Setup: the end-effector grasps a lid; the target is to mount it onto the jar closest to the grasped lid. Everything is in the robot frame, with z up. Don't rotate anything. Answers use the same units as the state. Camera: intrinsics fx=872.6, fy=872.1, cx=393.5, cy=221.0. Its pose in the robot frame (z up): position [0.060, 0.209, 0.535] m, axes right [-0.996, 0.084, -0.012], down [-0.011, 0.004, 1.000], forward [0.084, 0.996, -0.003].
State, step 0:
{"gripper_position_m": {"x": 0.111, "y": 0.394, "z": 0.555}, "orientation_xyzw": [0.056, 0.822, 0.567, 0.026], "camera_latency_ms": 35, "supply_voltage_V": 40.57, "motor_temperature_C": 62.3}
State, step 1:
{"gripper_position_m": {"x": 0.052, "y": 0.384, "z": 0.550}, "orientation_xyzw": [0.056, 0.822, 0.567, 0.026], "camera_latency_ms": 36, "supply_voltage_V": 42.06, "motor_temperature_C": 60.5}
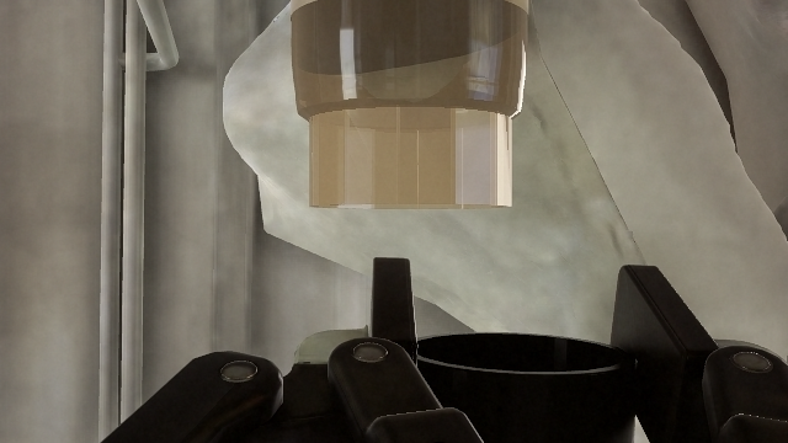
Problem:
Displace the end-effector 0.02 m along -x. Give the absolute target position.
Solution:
{"x": 0.032, "y": 0.384, "z": 0.550}
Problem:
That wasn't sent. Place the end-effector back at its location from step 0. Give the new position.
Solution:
{"x": 0.111, "y": 0.394, "z": 0.555}
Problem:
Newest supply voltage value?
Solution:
42.06 V
